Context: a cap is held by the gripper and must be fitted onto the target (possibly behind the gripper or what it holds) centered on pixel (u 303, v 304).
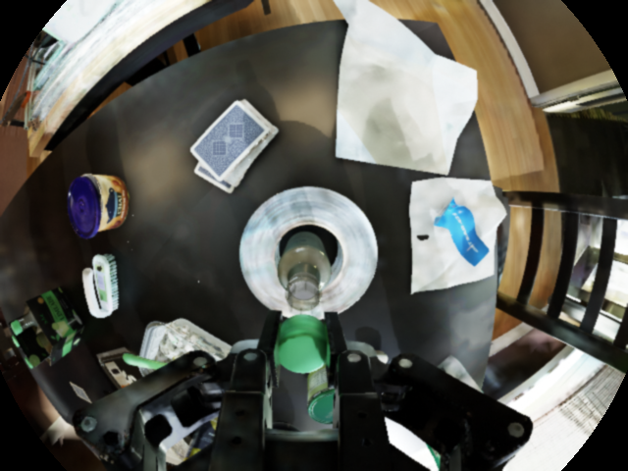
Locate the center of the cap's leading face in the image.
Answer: [302, 334]
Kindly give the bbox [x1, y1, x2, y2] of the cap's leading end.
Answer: [279, 313, 326, 352]
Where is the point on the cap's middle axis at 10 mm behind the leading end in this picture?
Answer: [302, 344]
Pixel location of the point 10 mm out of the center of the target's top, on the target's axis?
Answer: [303, 312]
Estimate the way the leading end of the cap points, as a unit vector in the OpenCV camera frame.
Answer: [-0.04, -0.17, 0.98]
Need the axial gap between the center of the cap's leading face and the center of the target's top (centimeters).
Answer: 2.5
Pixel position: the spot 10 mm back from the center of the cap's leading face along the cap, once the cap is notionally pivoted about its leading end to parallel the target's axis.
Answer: [302, 344]
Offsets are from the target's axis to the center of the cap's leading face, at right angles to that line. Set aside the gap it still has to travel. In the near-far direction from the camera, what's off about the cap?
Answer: It's too far from the camera.
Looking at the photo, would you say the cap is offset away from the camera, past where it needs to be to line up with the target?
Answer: Yes
